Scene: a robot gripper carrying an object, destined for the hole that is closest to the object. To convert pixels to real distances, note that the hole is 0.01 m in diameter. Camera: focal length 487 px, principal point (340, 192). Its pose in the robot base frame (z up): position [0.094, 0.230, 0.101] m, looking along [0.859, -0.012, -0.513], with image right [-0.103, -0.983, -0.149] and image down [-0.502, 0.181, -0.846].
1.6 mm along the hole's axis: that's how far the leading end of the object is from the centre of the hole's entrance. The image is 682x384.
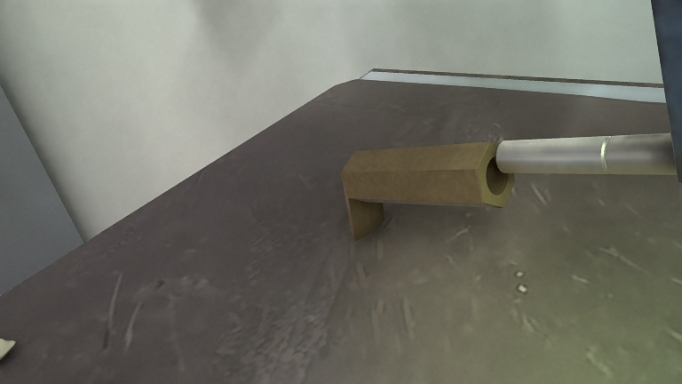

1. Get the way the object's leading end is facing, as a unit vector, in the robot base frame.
[0.74, 0.62, -0.26]
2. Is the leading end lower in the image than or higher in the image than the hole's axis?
higher
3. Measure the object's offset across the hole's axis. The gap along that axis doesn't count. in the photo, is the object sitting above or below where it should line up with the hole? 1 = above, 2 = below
1
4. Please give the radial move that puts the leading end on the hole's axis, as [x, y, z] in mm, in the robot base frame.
[-2.1, 0.6, -4.1]
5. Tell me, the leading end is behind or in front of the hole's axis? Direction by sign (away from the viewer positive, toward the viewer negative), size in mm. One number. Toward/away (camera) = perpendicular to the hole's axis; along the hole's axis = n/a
-0.1
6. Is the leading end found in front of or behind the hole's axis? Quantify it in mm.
0.1 mm in front
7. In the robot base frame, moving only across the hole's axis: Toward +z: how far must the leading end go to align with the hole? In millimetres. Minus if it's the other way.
-4.1
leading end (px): (502, 156)
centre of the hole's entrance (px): (497, 175)
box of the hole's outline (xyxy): [486, 155, 508, 195]
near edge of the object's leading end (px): (493, 157)
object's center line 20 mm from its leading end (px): (585, 155)
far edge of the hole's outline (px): (508, 175)
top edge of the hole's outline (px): (497, 155)
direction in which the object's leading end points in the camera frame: [-0.65, -0.04, 0.76]
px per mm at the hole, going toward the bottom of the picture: 4.0
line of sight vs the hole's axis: 58°
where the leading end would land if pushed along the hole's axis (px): (496, 157)
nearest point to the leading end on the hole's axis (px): (503, 175)
